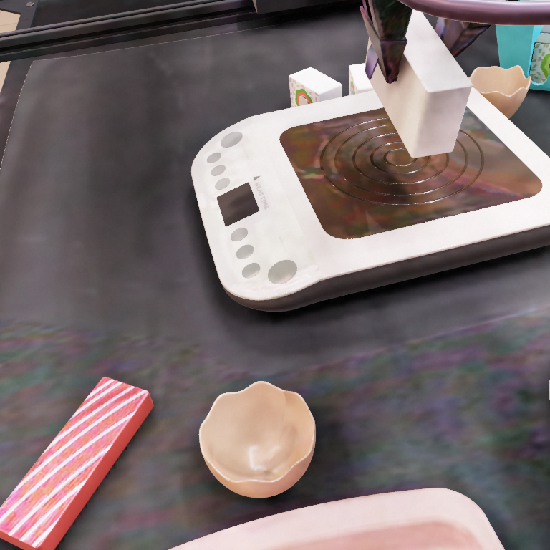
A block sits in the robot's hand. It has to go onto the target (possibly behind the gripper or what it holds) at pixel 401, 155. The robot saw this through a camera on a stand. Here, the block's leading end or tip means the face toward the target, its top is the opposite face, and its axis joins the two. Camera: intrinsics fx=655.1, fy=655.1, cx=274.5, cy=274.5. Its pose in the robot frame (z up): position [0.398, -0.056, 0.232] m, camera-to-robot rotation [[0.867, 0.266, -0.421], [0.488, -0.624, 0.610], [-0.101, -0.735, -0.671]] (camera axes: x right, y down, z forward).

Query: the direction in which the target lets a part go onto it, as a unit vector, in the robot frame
[0.00, 0.00, -1.00]

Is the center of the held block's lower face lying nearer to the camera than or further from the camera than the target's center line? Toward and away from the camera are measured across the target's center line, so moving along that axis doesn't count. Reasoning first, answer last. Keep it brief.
Leading end at (405, 109), target at (401, 155)
Gap along the axis ≈ 37.1 mm
Pushed straight on, it lands at (403, 173)
Its miss has a component of 17.6 px nearer to the camera
Scale that way ≈ 1.04 px/mm
Offset = 17.6 / 1.04 = 16.9 mm
So: nearer

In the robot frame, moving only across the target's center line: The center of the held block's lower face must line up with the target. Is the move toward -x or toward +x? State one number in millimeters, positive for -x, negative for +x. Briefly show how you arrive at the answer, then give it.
Move to the right ≈ -1.2 mm, along [0.94, 0.34, 0.00]
Move further from the camera ≈ 16.9 mm, along [-0.34, 0.94, 0.00]
x: -1.2 × 0.94 + 16.9 × -0.34 = -6.9 mm
So: 6.9

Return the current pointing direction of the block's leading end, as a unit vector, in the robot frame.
[-0.18, 0.09, -0.98]

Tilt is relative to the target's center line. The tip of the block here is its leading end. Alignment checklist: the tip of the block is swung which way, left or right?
left

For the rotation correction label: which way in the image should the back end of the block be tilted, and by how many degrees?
Left, 8°

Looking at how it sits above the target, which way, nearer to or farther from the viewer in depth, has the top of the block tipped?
Toward the viewer

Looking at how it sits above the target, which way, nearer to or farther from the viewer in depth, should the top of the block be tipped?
Away from the viewer
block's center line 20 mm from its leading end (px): (413, 74)
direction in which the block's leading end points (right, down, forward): [-0.01, 0.61, 0.79]
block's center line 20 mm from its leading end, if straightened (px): (407, 70)
